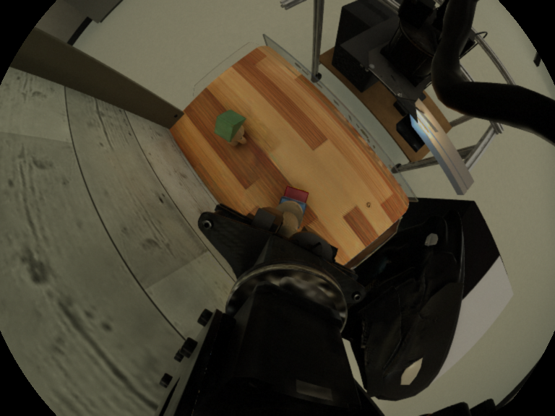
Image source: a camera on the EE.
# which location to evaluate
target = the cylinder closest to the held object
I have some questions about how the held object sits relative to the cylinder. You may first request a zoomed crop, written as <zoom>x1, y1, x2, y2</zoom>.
<zoom>230, 190, 330, 290</zoom>
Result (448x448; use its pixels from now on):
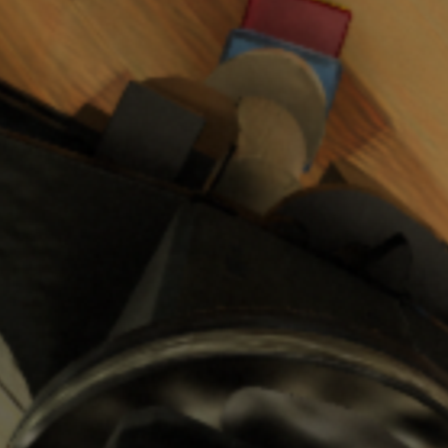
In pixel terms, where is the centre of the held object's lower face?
x=249, y=151
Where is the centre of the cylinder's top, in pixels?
x=259, y=118
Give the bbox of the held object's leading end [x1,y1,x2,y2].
[192, 96, 305, 205]
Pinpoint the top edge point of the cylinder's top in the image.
x=259, y=51
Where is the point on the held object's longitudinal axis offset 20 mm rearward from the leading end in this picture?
x=249, y=173
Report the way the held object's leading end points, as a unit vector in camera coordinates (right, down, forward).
[0.04, -0.14, 0.99]
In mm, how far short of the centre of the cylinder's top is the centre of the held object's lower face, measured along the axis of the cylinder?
Can't tell exactly from nearly end-on: about 0 to 17 mm. A side view would settle it.
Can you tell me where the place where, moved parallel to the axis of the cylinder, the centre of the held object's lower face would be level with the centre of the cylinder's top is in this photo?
x=250, y=149
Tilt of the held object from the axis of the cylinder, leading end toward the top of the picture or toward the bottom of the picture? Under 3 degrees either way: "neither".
Up
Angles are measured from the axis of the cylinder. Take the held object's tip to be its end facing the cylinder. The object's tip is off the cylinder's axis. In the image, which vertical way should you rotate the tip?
Down
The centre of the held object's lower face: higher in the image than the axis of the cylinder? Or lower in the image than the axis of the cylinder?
Lower
